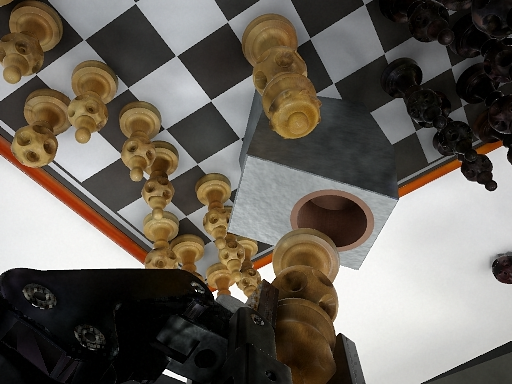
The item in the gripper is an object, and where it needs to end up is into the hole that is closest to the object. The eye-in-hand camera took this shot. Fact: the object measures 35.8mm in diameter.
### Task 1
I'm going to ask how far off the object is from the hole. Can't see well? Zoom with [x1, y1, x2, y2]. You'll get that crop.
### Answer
[160, 74, 470, 384]
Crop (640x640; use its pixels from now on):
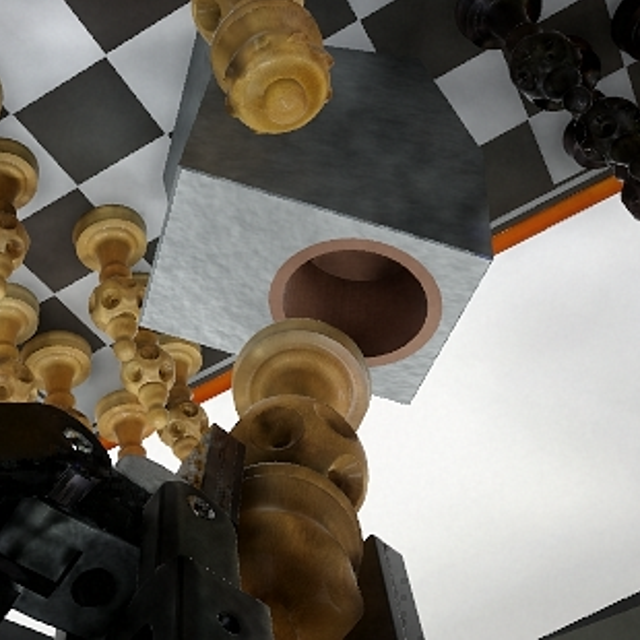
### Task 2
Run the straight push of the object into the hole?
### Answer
Not yet. Tilt the object's tail end 25 degrees away from the viewer, pivoting on its leading end. Shift the object 0.012 m to the right. Then guide it straight in.
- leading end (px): (301, 382)
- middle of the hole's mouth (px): (353, 306)
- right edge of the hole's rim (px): (427, 314)
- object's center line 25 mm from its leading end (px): (296, 421)
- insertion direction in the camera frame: [0.18, -0.61, 0.77]
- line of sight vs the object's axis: 21 degrees
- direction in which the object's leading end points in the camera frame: [0.15, -0.21, 0.97]
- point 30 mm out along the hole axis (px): (347, 382)
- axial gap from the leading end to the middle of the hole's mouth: 0.033 m
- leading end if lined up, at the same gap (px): (347, 390)
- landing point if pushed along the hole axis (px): (312, 299)
